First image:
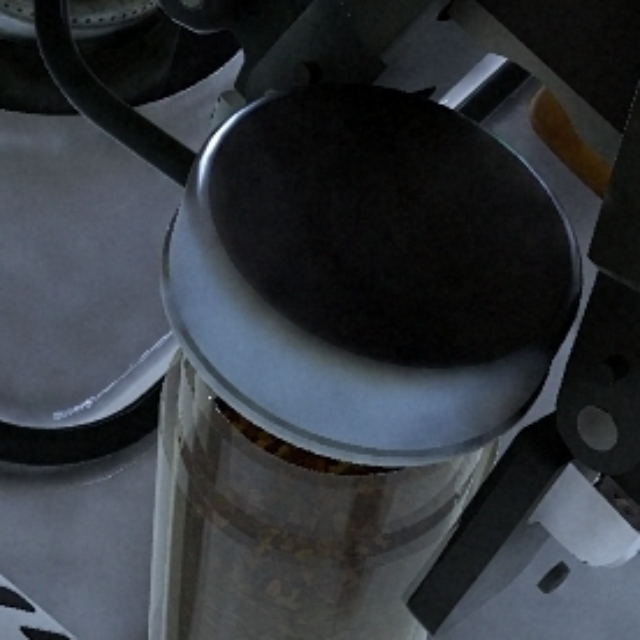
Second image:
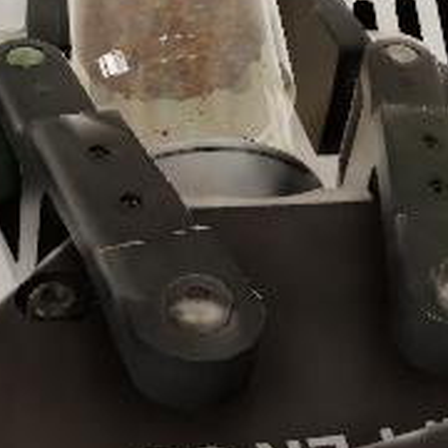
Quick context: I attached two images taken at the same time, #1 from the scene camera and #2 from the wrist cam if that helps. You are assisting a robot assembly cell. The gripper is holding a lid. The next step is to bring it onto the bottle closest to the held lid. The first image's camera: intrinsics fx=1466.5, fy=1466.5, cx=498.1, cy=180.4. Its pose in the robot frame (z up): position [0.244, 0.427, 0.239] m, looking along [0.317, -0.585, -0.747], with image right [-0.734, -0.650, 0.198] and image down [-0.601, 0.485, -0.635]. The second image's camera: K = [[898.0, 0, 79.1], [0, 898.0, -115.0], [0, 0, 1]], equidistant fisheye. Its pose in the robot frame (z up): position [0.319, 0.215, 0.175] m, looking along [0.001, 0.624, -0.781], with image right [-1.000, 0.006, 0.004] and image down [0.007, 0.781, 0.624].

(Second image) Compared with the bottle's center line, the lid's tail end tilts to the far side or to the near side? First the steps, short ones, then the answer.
Leading end at x=191, y=233
10 mm back along its center line: x=199, y=281
If it were straight, that would be at x=196, y=286
The difference has a component of 4.3 px to the near side
At about 2.66 px/mm, that's 4.3 / 2.66 = 1.6 mm
Its tail end leans asin(1.6 / 10) = 9° that way, so its leading end points to the far side
Answer: near side

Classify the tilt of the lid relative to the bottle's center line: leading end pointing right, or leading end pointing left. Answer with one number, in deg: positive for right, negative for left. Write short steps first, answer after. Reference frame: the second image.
Leading end at x=191, y=233
10 mm back along its center line: x=199, y=281
If it were straight, that would be at x=196, y=286
The difference has a component of 3.8 px right
At about 6.36 px/mm, that's 3.8 / 6.36 = 0.6 mm
Its tail end leans asin(0.6 / 10) = 3° that way, so its leading end points left
Answer: -3

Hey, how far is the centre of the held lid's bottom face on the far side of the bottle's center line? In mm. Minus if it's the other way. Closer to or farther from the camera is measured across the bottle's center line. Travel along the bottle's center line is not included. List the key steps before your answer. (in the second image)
The second image: leading end at x=191, y=233, bottle at x=184, y=185
The first image: leading end at x=361, y=298, bottle at x=348, y=341
Let g be the gap along the axis, d the offset away from the second image's camera, and s the offset to the right in the second image
s ≈ 0.5 mm
In the second image it looks 8.2 mm out along the axis: 0.85 g + 0.53 d = 8.2
In the first image it looks 5.1 mm out along the axis: 0.56 g - 0.73 d - 0.38 s = 5.1
Solving: g = 9.6 mm, d = 0.1 mm
Answer: 0.1

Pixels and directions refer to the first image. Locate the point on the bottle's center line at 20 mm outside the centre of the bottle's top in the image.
x=370, y=239

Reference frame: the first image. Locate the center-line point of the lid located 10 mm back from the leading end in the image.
x=386, y=240

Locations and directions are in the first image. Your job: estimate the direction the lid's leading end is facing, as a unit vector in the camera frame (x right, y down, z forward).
[-0.33, 0.69, 0.65]

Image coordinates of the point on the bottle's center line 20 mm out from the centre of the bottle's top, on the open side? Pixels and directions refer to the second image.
x=193, y=289

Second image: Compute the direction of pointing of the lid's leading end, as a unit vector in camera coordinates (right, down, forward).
[-0.04, -0.48, 0.88]

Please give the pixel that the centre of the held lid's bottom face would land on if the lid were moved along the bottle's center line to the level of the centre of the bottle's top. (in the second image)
x=187, y=185

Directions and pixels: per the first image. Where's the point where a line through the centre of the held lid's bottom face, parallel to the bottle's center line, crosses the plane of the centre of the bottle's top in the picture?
x=351, y=344
